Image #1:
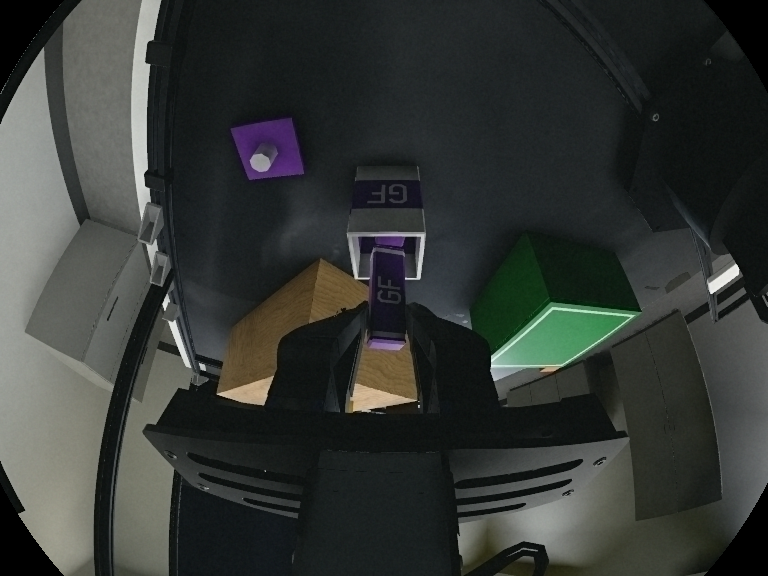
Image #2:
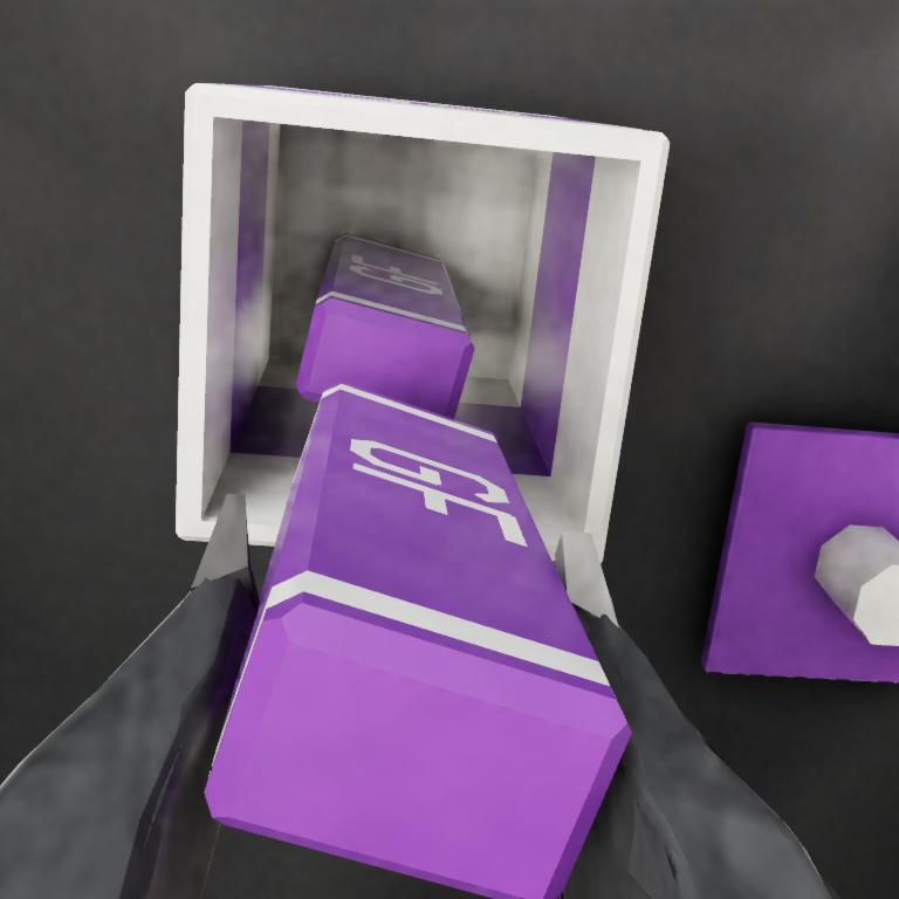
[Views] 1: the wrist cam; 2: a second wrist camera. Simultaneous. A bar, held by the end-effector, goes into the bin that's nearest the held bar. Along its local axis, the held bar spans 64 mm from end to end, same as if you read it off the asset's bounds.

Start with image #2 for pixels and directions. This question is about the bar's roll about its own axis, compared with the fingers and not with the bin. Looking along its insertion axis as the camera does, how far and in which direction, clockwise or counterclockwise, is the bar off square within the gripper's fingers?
It's 14° clockwise off square in the fingers.
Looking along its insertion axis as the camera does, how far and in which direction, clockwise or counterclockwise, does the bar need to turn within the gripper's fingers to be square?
It needs to turn 14° counterclockwise in the fingers.
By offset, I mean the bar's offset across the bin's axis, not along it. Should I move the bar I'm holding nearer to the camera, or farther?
I should move it nearer.
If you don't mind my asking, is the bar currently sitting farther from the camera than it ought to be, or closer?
farther
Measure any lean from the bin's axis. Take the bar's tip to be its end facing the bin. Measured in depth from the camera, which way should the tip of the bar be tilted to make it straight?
Toward the camera
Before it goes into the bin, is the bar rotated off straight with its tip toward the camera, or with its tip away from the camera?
It's rotated with its tip away from the camera.
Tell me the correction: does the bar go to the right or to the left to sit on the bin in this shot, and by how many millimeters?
To the right, 2.4 millimeters
